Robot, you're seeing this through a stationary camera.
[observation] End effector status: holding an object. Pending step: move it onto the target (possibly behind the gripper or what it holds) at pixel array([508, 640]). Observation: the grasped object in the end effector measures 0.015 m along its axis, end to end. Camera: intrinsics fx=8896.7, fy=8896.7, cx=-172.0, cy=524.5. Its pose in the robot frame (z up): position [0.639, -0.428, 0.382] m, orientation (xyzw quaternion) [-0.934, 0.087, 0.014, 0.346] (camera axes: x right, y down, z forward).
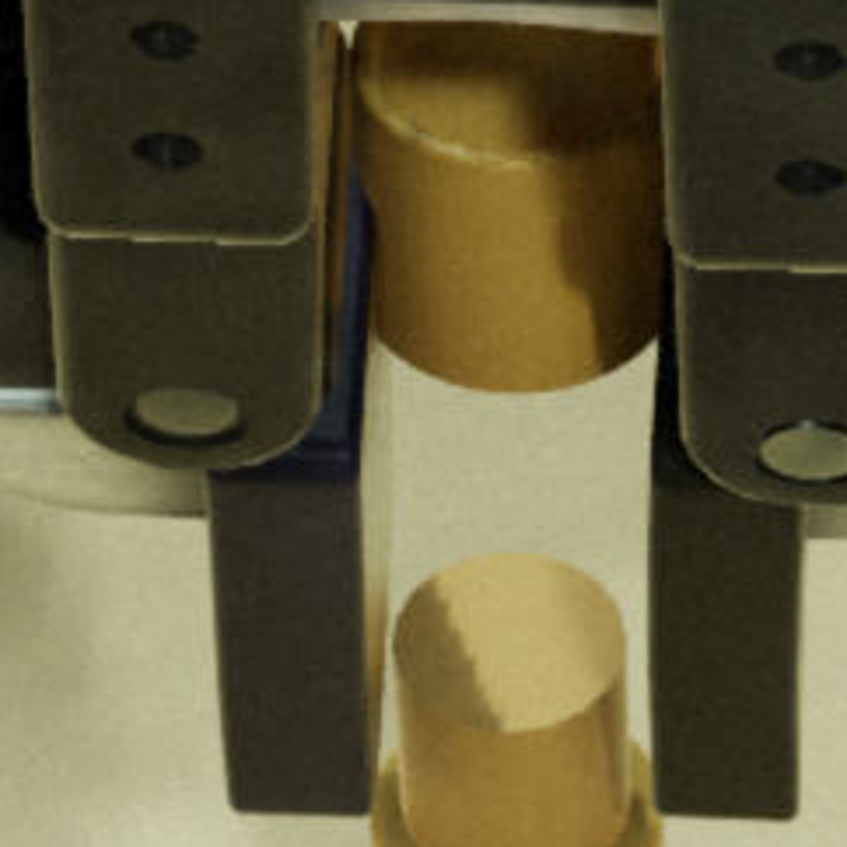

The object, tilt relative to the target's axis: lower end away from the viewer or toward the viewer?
Toward
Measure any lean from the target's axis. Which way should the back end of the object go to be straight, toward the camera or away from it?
Toward the camera, by 3°.
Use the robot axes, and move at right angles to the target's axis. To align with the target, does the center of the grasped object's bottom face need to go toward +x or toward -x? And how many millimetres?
-x, 1 mm
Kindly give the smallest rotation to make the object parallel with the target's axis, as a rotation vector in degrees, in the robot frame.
[3, -2, 0]
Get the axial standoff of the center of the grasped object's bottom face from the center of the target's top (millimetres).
29 mm
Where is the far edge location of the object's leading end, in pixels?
x=511, y=168
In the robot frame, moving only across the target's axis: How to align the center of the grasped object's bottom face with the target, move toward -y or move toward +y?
+y
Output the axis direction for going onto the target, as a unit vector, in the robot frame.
[0.00, 0.00, -1.00]
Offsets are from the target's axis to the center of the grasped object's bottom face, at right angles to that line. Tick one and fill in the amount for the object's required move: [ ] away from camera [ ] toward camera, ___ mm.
Away from camera, 2 mm
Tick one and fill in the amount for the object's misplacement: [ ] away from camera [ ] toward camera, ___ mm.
Toward camera, 2 mm
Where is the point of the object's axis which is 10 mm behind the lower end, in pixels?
x=516, y=130
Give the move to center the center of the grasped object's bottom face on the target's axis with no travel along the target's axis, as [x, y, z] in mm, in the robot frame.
[-0.9, 2.0, 0.0]
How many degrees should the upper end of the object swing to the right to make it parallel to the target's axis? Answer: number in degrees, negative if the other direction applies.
-2
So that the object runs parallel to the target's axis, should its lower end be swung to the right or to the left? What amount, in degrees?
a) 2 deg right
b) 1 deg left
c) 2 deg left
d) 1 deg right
a
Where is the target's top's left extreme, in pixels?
x=391, y=646
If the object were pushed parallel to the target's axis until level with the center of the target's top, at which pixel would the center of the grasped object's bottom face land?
x=533, y=667
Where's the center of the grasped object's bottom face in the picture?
x=517, y=282
